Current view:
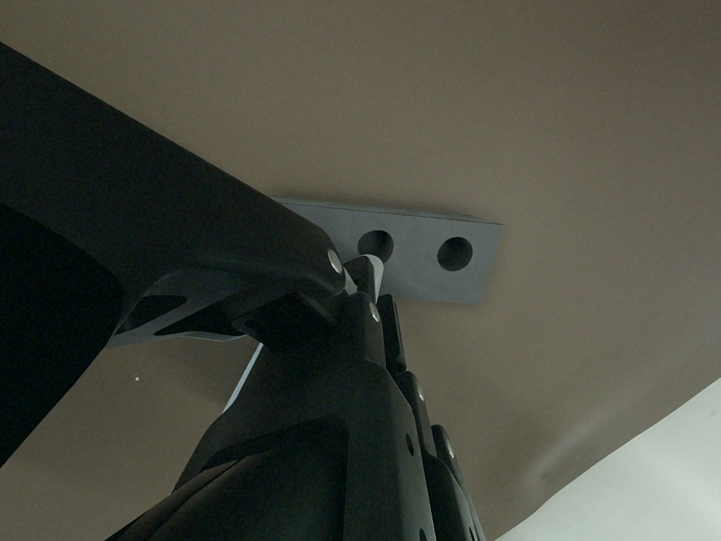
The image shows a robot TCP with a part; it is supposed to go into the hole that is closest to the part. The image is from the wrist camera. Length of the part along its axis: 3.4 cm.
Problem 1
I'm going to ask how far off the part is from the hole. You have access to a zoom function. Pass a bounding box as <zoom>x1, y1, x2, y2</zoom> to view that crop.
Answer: <zoom>300, 190, 420, 310</zoom>
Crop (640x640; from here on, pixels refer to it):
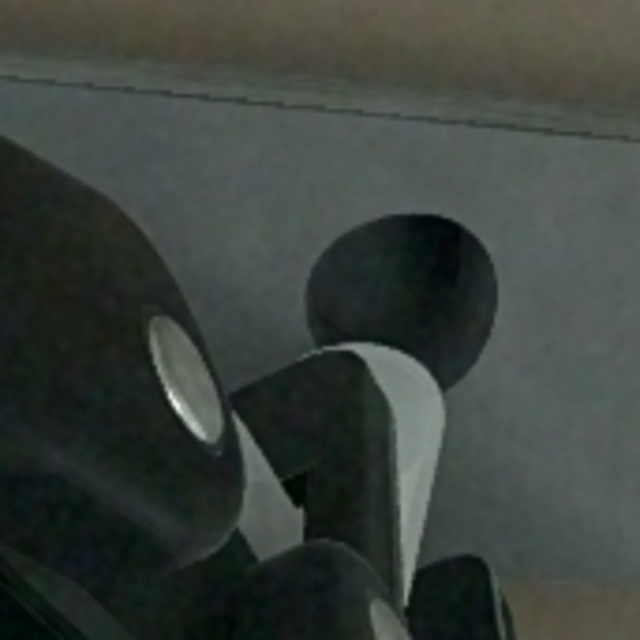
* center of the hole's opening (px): x=403, y=307
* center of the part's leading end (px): x=359, y=419
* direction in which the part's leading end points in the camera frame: [0.16, -0.48, 0.86]
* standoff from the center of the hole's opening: 3 mm
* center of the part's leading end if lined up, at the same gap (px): x=407, y=317
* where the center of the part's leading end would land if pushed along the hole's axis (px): x=356, y=407

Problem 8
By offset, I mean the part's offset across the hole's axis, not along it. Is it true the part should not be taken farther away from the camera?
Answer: Yes

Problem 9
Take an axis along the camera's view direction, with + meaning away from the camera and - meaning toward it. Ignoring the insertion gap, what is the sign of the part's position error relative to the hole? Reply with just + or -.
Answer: +

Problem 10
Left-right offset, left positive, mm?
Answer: 7 mm

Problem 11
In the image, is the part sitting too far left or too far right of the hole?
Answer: Left

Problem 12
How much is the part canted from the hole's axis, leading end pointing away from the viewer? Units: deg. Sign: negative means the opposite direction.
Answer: -5

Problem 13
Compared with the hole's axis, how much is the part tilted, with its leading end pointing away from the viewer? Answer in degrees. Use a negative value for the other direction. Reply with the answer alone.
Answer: -5
